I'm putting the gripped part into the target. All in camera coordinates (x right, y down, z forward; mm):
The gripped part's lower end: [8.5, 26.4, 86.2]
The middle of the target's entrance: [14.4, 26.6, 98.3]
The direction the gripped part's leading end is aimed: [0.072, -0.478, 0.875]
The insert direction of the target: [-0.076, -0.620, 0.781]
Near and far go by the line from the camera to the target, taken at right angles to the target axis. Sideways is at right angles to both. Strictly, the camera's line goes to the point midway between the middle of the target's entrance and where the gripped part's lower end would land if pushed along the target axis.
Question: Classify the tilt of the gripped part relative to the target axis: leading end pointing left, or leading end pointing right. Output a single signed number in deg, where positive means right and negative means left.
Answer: +6
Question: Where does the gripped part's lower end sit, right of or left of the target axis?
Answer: Left
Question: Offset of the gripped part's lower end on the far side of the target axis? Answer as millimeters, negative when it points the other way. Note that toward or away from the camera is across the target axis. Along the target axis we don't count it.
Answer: -9
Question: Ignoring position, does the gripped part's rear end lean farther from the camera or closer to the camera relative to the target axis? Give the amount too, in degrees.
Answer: 11° closer
